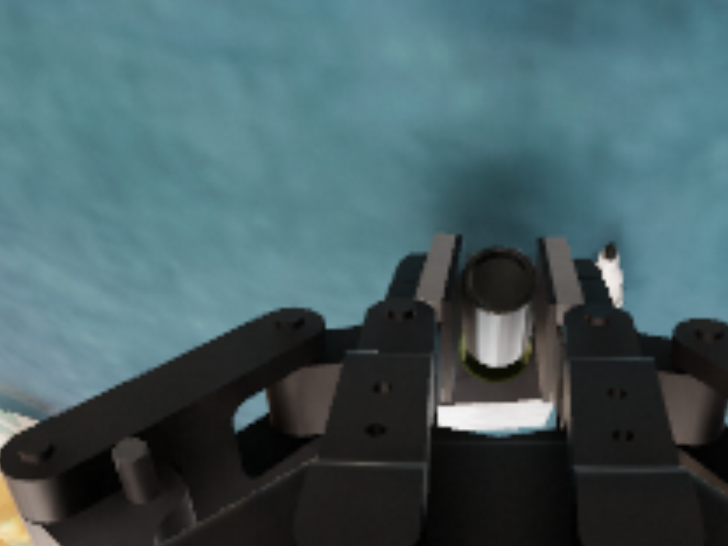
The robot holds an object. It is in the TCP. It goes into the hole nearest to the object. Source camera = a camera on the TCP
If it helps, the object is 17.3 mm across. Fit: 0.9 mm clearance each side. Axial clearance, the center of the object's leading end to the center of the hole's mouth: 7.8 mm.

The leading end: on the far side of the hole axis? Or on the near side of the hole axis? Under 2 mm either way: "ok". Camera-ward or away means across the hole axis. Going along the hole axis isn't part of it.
ok
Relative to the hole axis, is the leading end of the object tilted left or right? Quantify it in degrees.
right, 1°
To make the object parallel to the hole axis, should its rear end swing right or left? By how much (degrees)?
right, 1°
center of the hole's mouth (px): [495, 347]
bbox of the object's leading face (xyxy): [464, 305, 529, 366]
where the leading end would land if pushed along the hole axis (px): [496, 344]
